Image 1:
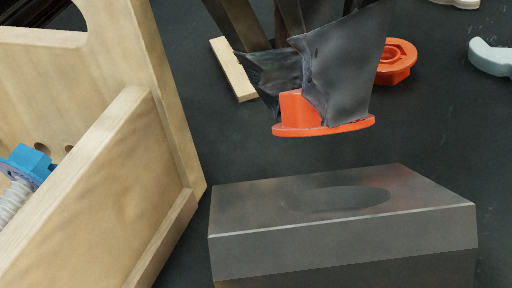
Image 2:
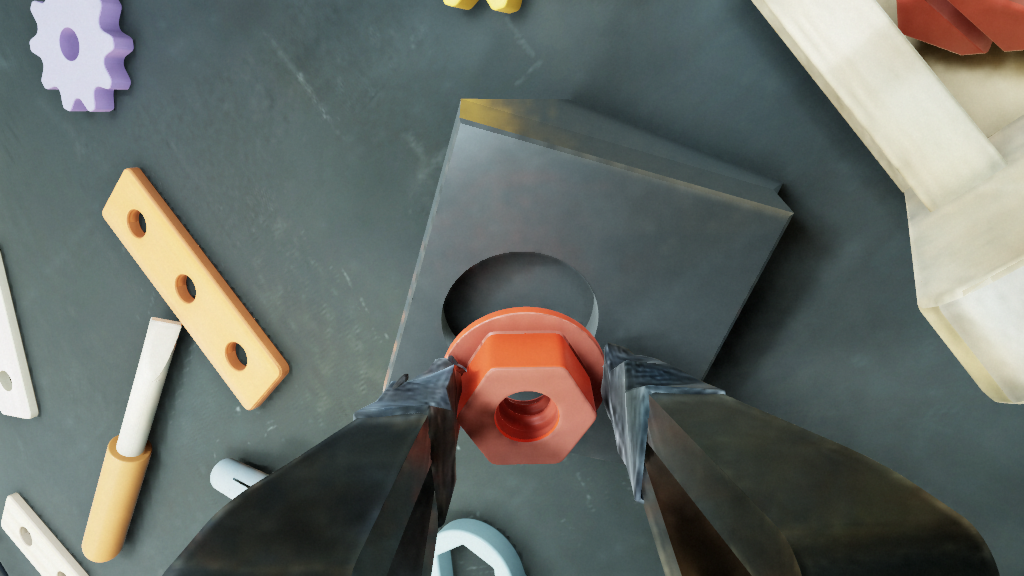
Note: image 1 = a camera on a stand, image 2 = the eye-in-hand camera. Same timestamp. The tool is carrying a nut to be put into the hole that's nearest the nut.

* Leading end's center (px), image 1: (323, 128)
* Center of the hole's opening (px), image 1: (336, 198)
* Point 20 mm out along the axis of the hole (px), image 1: (330, 140)
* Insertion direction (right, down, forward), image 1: [0.11, 0.98, 0.13]
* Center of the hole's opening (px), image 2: (520, 321)
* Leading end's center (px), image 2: (523, 375)
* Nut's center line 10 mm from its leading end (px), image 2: (526, 406)
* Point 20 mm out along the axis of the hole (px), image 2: (524, 371)
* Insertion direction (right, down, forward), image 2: [-0.04, -0.51, 0.86]
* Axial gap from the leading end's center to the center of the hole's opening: 24 mm
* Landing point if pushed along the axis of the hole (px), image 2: (518, 312)
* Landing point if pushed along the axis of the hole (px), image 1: (330, 199)

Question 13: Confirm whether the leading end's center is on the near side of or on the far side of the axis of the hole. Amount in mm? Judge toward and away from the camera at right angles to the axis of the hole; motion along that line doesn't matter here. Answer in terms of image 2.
2 mm to the near side

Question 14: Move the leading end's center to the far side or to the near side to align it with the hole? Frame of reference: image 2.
Far side

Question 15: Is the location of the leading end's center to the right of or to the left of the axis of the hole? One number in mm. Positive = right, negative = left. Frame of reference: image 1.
-2

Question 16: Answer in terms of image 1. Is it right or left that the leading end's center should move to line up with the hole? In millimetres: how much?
2 mm right
